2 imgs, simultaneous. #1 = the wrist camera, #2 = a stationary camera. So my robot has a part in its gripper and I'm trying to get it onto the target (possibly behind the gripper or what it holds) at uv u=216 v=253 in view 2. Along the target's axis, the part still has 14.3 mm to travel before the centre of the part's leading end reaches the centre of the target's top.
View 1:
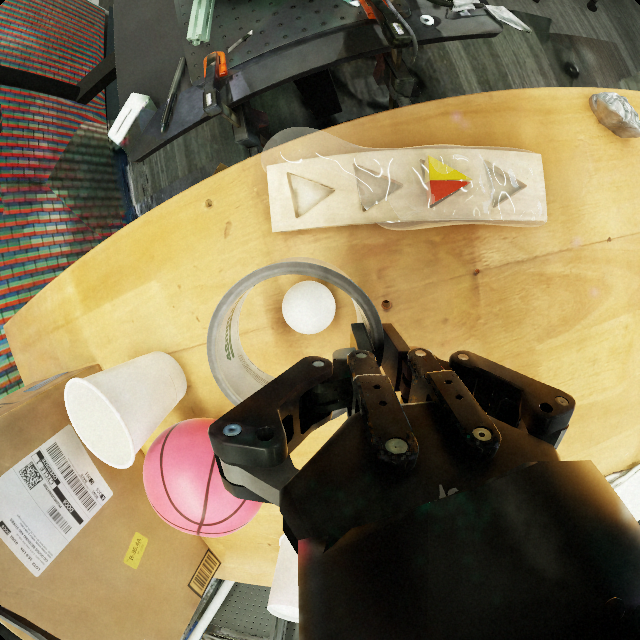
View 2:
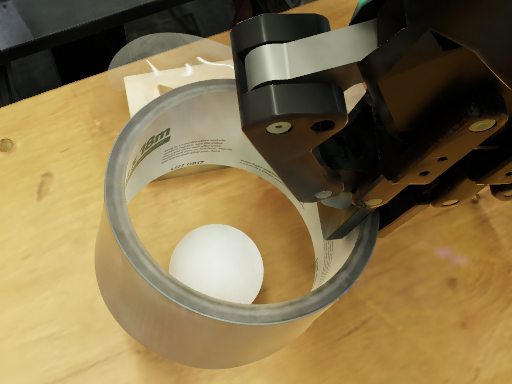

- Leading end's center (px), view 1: (296, 325)
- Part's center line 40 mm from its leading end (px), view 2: (239, 199)

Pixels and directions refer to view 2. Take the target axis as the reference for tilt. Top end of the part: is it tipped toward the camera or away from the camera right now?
away

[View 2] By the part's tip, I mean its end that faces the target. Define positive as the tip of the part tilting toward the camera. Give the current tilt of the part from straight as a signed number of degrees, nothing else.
3
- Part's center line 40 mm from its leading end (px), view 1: (292, 345)
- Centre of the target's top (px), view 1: (302, 313)
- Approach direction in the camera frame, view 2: [-0.04, 0.46, 0.89]

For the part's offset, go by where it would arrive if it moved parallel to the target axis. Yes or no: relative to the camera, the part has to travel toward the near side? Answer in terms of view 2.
No

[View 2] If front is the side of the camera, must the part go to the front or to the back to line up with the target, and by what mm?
To the back, 4.6 mm.

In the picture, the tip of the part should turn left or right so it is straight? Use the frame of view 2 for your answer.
right

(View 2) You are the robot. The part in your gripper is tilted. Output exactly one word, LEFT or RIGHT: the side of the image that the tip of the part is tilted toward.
LEFT
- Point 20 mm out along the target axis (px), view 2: (215, 233)
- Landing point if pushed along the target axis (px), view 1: (301, 320)
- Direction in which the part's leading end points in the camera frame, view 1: [-0.02, -0.24, 0.97]
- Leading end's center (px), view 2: (215, 250)
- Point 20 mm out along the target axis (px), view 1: (294, 321)
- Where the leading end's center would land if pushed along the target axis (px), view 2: (215, 264)

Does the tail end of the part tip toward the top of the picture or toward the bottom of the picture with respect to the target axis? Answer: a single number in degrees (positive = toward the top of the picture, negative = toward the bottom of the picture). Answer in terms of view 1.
1

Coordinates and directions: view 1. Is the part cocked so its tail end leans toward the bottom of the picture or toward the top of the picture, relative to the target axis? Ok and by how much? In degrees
Up, 1°
